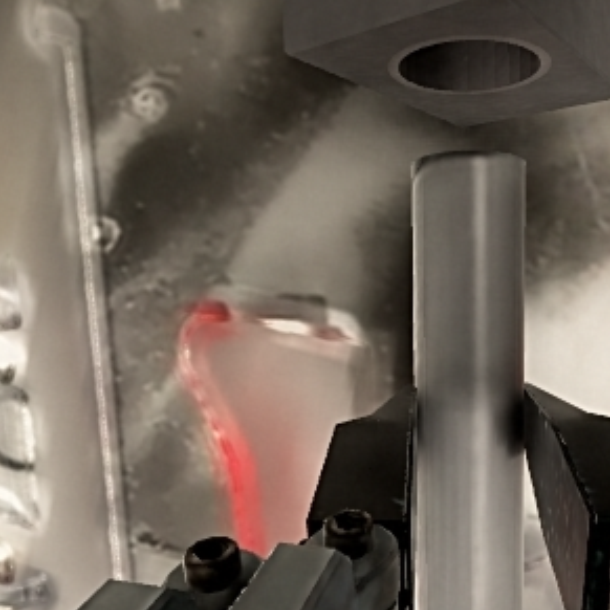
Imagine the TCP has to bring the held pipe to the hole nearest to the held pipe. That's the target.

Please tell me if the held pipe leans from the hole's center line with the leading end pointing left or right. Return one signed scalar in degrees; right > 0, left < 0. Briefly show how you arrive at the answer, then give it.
Leading end at (468, 164)
50 mm back along its center line: (469, 420)
If it were straight, that would be at (471, 419)
The difference has a component of 1.9 px left
At about 4.97 px/mm, that's 1.9 / 4.97 = 0.4 mm
Its rear end leans asin(0.4 / 50) = 0° that way
Answer: 0
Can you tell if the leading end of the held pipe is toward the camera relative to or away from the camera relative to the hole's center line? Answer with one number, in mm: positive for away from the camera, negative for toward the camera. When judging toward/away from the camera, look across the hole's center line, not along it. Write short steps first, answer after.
Leading end at (468, 164), hole at (469, 68)
Gap along the axis ≈ 15.7 mm
Pushed straight in, it lands at (467, 80)
Its miss has a component of 11.7 px away from the camera
Scale that way ≈ 1.87 px/mm
Offset = 11.7 / 1.87 = 6.3 mm
Answer: 6.3
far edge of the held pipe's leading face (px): (468, 177)
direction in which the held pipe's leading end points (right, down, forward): [-0.01, -1.00, -0.09]
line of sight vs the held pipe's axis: 77°
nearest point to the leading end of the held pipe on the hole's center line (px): (469, 157)
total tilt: 2°
